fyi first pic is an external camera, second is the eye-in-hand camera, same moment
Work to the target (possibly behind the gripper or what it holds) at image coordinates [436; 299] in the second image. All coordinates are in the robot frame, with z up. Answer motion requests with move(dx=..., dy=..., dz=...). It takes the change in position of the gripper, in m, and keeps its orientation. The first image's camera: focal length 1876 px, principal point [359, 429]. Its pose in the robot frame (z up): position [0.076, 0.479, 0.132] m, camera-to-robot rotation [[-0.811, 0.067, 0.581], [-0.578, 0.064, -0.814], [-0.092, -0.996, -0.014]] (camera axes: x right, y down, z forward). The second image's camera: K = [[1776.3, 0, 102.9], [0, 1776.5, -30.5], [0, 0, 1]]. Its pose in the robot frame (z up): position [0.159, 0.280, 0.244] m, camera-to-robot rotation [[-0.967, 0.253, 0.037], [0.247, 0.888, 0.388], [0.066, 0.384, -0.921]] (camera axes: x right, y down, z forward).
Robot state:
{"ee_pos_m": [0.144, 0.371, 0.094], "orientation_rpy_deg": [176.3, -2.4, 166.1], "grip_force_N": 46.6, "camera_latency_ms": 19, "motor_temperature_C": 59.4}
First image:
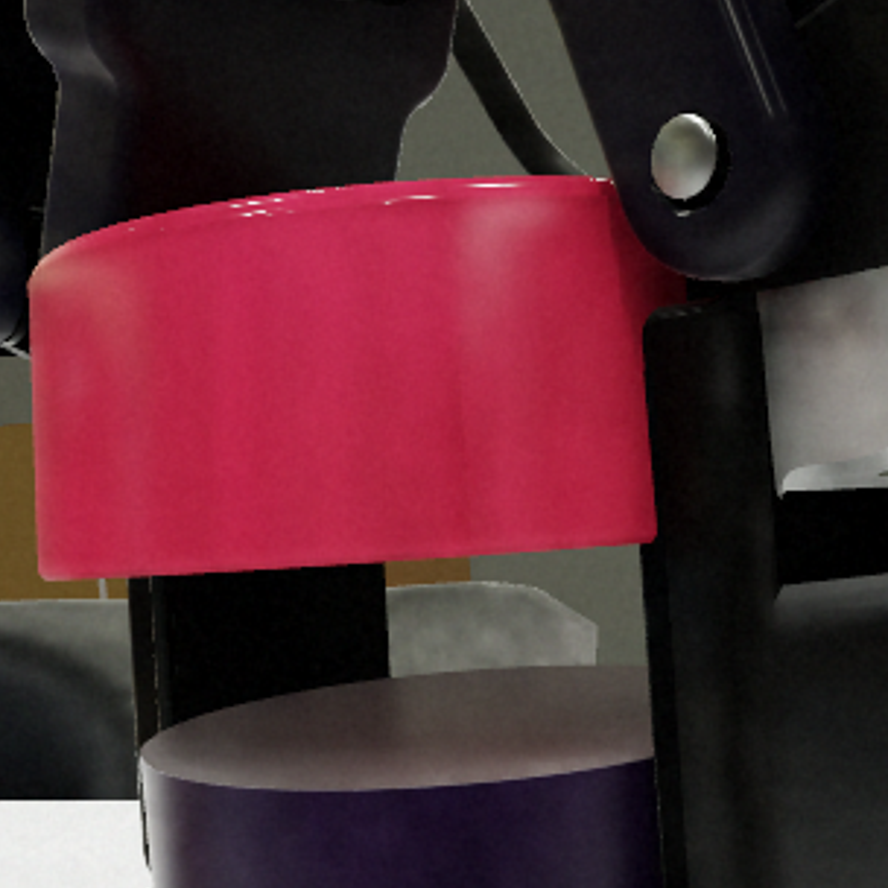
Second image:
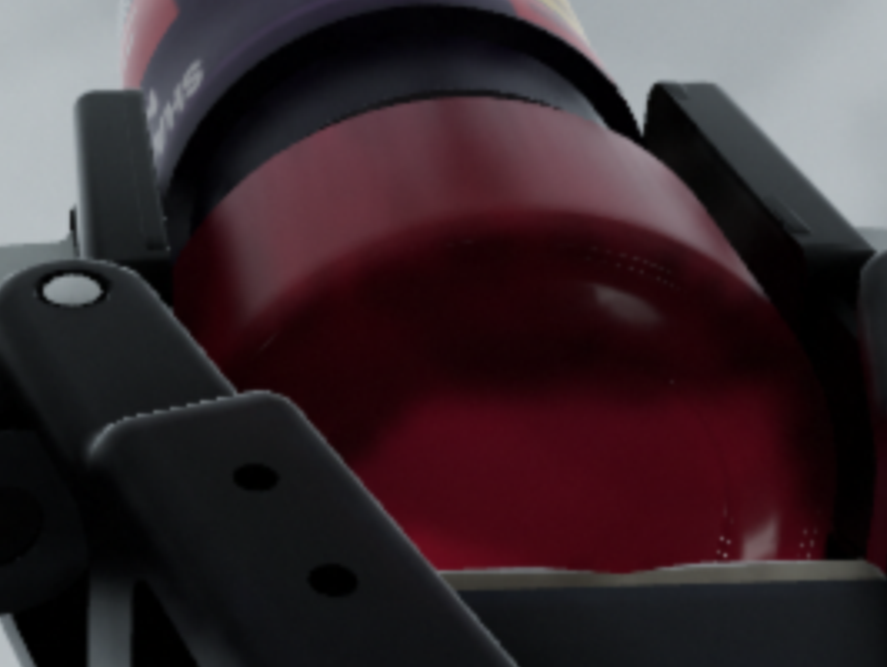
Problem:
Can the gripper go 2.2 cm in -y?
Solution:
move(dx=0.000, dy=-0.022, dz=0.000)
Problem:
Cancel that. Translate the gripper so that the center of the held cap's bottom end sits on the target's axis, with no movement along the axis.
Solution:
move(dx=-0.002, dy=0.000, dz=0.000)
